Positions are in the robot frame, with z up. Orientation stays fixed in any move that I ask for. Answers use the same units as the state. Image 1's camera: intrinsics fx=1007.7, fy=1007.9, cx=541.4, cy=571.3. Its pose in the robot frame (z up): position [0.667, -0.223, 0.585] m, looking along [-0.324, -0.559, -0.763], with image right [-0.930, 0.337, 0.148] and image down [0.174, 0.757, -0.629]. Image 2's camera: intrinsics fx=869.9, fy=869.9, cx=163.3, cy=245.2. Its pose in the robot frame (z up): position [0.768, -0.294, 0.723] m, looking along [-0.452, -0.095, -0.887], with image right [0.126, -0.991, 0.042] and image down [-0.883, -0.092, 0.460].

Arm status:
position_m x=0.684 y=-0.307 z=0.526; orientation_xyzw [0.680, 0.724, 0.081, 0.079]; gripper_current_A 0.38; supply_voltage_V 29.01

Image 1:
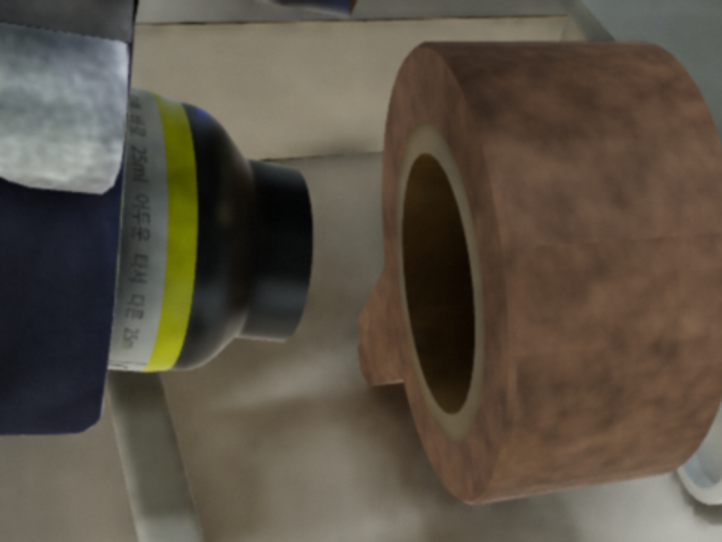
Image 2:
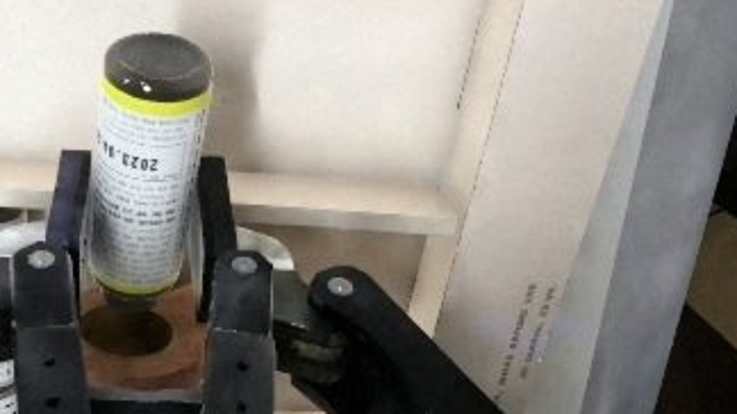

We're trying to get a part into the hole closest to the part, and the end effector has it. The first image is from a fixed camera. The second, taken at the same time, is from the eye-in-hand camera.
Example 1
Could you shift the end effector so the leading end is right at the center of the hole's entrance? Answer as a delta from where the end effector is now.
x=-0.015 y=0.000 z=-0.005
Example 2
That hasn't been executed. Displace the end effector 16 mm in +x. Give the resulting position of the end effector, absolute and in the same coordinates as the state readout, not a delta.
x=0.700 y=-0.307 z=0.526
